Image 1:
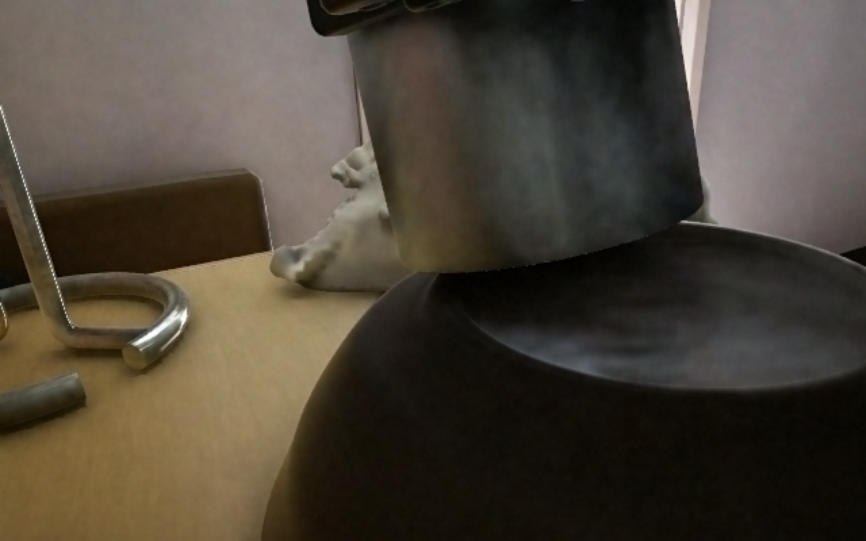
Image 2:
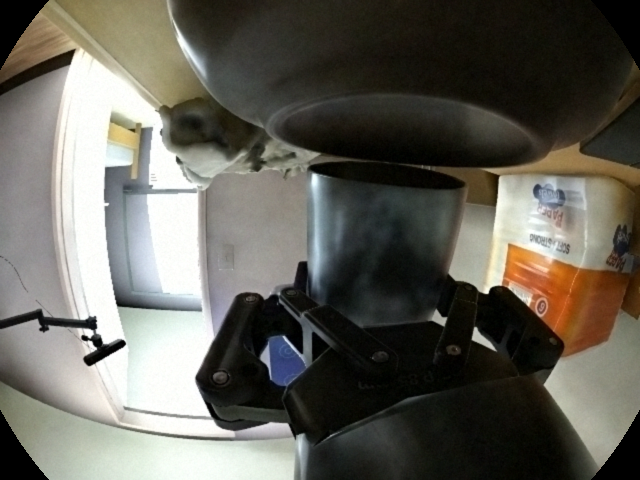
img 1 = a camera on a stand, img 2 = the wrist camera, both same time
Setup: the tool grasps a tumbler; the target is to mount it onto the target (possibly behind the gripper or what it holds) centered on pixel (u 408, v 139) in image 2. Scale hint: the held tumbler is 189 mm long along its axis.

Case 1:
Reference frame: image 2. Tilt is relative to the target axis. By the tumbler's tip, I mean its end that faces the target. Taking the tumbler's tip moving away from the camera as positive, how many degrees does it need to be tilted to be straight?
13°
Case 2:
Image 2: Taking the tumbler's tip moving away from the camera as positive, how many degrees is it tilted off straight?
-13°
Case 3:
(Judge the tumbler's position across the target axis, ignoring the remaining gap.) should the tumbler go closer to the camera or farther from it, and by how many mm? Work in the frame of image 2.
closer to the camera, 30.7 mm
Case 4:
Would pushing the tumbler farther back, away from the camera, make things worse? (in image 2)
Yes
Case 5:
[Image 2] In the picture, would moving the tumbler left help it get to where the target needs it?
No
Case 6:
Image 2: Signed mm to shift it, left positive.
-8.0 mm
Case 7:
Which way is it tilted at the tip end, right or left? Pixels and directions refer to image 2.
right
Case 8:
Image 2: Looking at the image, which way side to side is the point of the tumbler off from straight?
Right
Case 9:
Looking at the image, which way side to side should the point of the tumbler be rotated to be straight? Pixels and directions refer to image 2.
Left
